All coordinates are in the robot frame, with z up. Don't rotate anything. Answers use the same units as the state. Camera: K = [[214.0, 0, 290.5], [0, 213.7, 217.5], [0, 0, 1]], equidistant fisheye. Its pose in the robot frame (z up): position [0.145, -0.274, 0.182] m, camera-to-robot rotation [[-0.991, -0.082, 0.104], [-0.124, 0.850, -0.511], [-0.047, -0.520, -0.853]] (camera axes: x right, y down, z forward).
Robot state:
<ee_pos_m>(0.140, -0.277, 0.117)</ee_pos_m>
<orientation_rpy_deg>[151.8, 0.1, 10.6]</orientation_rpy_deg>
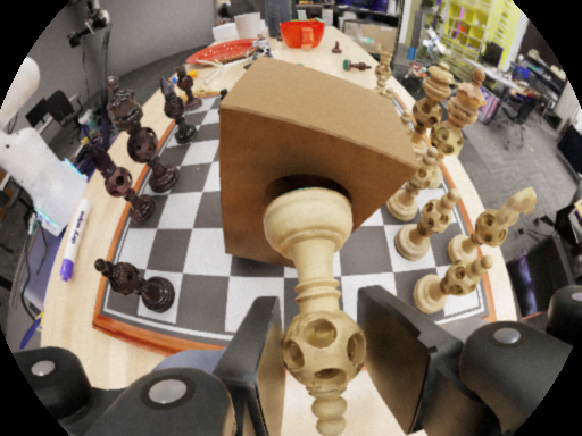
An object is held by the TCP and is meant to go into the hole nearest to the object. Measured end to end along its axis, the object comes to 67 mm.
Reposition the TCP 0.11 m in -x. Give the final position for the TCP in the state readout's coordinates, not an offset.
(0.030, -0.277, 0.117)

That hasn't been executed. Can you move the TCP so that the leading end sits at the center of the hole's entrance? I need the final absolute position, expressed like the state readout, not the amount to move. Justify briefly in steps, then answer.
Now at (0.140, -0.277, 0.117)
Move by (0.000, -0.007, -0.004)
x: 0.140 + 0.000 = 0.140
y: -0.277 - 0.007 = -0.284
z: 0.117 - 0.004 = 0.113
Final answer: (0.140, -0.284, 0.113)

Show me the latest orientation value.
[151.8, 0.1, 10.6]
